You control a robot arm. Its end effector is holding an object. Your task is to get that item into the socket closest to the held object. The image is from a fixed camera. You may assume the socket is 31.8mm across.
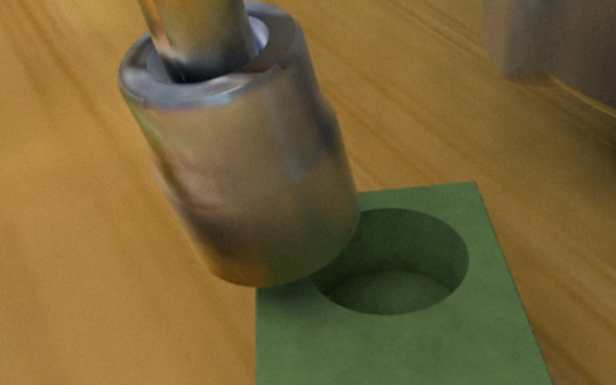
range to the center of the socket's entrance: 14.1 cm
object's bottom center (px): (279, 224)
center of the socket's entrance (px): (388, 257)
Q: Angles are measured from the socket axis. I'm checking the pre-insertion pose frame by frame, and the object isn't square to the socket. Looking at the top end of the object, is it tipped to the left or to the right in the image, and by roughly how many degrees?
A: To the left, about 9°
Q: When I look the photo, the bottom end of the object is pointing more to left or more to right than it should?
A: right
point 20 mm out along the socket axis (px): (385, 172)
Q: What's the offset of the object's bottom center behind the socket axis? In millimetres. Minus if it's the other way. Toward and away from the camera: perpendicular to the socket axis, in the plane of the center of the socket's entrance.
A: -2
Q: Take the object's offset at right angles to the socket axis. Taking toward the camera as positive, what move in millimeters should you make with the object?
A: -2 mm
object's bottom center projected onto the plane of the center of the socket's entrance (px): (287, 274)
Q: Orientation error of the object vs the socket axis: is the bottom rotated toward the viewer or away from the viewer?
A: away
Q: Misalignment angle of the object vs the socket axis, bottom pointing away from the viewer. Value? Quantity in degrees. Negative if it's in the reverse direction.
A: 5
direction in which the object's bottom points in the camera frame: [0.15, 0.65, 0.74]
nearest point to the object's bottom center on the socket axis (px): (386, 208)
